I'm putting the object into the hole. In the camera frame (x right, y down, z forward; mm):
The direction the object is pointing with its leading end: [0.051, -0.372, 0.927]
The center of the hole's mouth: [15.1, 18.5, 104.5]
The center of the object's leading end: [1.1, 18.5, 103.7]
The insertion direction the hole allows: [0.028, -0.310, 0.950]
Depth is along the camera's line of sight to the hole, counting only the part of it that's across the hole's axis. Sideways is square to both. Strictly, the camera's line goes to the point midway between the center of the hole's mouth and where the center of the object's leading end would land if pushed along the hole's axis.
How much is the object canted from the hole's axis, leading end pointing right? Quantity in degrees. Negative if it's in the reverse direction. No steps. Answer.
2
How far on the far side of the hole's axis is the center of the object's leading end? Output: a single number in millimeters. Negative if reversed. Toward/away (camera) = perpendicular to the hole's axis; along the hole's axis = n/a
-1.7
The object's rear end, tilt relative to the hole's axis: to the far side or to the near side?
far side
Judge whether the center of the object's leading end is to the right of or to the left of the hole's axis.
left
